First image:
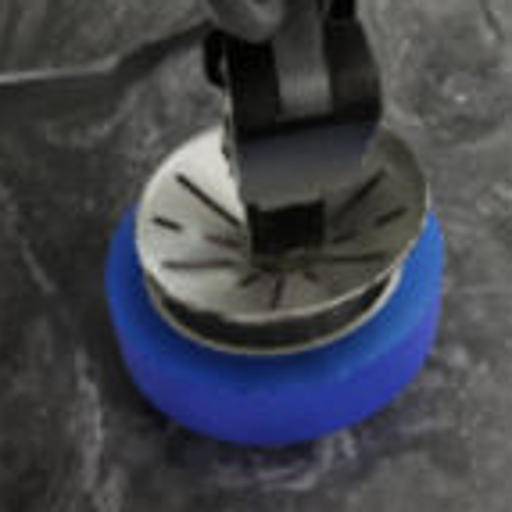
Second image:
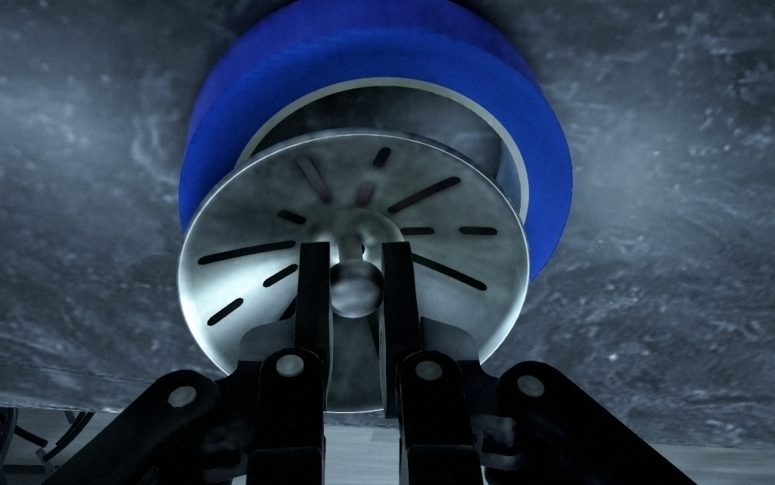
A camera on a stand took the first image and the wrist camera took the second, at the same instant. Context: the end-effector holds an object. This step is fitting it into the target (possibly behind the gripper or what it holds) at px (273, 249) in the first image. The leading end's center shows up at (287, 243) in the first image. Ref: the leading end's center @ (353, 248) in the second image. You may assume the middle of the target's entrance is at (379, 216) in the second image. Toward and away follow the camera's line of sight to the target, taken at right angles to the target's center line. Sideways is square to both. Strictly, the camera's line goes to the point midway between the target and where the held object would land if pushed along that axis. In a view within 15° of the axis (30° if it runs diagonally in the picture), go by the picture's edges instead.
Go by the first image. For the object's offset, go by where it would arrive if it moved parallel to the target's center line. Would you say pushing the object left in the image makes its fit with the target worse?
No

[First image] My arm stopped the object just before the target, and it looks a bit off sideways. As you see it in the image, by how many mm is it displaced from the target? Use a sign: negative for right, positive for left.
-4.4 mm

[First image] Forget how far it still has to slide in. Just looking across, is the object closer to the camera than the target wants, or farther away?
closer

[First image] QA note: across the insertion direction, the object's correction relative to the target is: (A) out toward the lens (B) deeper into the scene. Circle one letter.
B

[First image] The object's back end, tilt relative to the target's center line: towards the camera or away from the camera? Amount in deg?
Towards, 1°
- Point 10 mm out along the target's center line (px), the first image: (270, 225)
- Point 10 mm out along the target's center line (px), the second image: (383, 239)
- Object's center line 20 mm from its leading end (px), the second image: (358, 296)
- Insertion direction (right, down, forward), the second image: [-0.09, -0.62, 0.78]
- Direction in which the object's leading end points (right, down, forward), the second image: [-0.09, -0.56, 0.82]
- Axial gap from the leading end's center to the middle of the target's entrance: 8.9 mm
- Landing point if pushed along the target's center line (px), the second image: (351, 228)
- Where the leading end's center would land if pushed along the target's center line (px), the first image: (288, 265)

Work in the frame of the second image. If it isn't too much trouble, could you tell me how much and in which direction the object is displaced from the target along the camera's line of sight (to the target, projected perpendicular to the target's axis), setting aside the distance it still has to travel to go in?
2.8 mm away from the camera

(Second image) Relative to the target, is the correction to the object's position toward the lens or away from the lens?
Toward the lens

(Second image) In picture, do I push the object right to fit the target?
Yes

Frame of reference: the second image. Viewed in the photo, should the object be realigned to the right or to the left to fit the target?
Right
